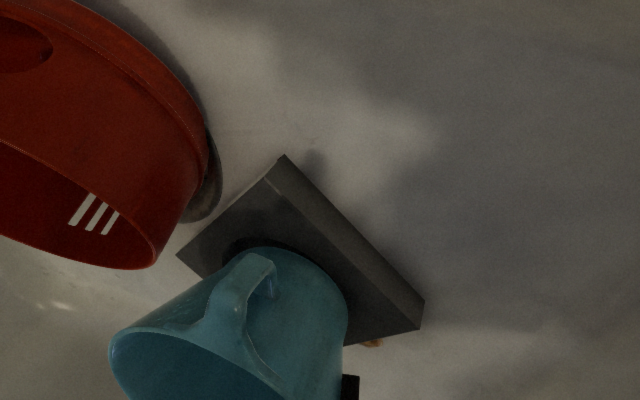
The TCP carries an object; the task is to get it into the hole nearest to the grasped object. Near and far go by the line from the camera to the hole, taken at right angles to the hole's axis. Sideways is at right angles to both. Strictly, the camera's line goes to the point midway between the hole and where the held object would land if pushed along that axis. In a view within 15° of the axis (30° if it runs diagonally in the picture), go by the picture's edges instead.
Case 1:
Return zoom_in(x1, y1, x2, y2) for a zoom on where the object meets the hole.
zoom_in(170, 120, 450, 400)
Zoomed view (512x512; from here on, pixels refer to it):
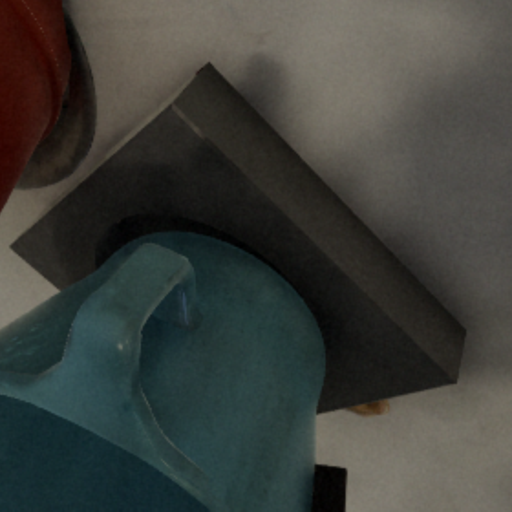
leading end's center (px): (214, 322)
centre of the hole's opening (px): (202, 308)
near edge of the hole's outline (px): (239, 239)
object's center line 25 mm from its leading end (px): (173, 392)
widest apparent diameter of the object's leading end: 234 px
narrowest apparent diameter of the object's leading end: 145 px
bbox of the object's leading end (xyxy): [113, 227, 326, 402]
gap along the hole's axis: 0.0043 m
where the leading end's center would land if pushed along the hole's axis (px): (220, 310)
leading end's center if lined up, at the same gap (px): (196, 319)

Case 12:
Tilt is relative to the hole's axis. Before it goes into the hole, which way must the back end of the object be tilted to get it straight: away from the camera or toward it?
The back end must be tilted 6° away from the camera.

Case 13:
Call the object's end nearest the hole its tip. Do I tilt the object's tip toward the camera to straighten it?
Yes.

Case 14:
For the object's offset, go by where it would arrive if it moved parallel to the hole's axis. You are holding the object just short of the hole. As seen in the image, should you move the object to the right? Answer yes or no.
No

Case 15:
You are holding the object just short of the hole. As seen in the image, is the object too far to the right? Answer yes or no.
Yes

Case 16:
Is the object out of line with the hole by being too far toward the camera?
Yes

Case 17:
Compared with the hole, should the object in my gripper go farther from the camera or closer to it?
It should go farther from the camera.
